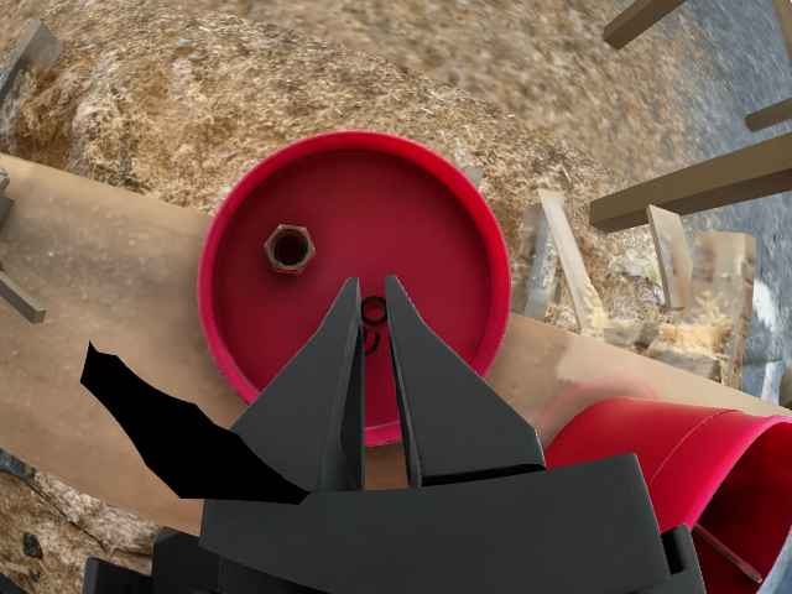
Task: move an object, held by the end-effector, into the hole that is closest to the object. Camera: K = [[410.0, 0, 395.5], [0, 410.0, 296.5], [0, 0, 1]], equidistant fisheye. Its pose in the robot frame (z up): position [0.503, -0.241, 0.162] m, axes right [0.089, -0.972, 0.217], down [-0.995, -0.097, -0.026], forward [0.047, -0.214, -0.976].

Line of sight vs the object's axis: 11°
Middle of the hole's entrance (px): [360, 337]
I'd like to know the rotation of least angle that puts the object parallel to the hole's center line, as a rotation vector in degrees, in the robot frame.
[13, -11, 0]
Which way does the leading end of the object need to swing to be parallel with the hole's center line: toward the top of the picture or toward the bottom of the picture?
Up
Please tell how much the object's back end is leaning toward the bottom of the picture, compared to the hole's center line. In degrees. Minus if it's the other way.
-12
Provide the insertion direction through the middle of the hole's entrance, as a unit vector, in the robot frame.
[0.00, 0.00, -1.00]
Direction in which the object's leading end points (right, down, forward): [0.00, 0.23, 0.97]
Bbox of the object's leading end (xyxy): [362, 305, 390, 332]
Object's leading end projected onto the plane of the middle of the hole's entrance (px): [375, 318]
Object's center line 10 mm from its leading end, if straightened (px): [381, 319]
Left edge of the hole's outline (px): [345, 337]
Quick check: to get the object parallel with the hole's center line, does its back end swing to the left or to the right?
Right
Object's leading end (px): [376, 318]
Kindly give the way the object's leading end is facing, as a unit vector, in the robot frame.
[-0.18, -0.23, -0.96]
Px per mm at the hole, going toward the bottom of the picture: 2.9
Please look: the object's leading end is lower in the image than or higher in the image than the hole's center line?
Higher
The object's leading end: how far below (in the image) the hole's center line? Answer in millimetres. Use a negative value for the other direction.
-6.5
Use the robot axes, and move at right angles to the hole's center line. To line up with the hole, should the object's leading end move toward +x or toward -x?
-x
